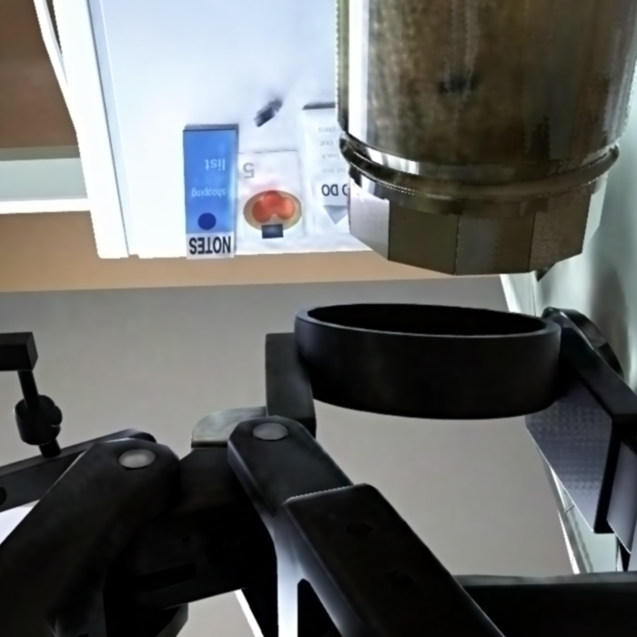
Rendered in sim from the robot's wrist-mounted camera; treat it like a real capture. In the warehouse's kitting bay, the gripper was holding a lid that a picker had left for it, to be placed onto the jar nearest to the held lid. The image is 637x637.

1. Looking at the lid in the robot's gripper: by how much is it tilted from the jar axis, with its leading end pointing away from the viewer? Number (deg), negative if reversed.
25

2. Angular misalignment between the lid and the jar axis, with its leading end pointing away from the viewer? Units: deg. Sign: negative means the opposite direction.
25
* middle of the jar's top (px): (468, 214)
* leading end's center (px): (424, 317)
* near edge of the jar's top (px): (466, 275)
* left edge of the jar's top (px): (346, 210)
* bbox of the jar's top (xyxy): [346, 167, 595, 275]
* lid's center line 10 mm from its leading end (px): (421, 371)
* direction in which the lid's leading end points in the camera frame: [0.03, -0.99, -0.15]
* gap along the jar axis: 20.7 mm
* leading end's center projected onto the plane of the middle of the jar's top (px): (429, 215)
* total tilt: 25°
